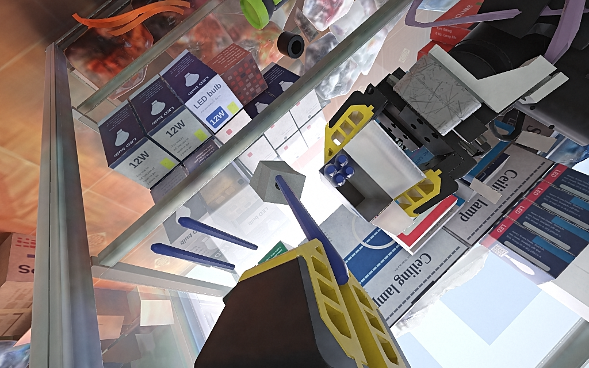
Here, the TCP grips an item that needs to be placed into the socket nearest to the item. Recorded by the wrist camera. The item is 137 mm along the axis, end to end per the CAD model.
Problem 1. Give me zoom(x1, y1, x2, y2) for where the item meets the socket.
zoom(220, 120, 320, 220)
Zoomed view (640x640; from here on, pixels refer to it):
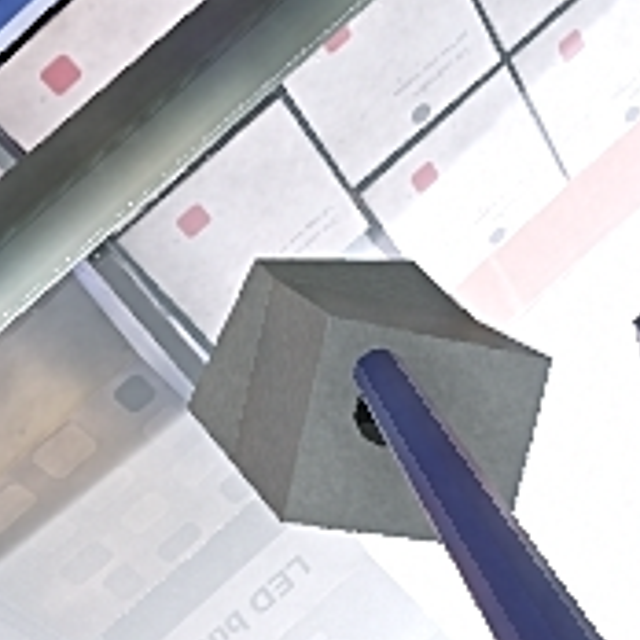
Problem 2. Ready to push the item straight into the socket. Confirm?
Not yet. Tilt the item's rear end 5.8° to the right and 6.5° toward the top of the picture, pivoting on its leading end. Shift the item 3.0 mm to the right and 7.3 mm toward the bottom of the picture. Then guide it straight in.
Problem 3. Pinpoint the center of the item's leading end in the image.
x=379, y=373
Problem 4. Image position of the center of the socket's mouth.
x=389, y=412
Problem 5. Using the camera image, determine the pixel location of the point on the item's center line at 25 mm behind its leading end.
x=417, y=434
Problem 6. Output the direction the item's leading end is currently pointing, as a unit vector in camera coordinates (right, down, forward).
[-0.26, -0.35, 0.90]
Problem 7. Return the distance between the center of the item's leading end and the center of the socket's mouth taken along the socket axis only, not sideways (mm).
4.4 mm
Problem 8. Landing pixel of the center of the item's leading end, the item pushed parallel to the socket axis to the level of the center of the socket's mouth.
x=370, y=366
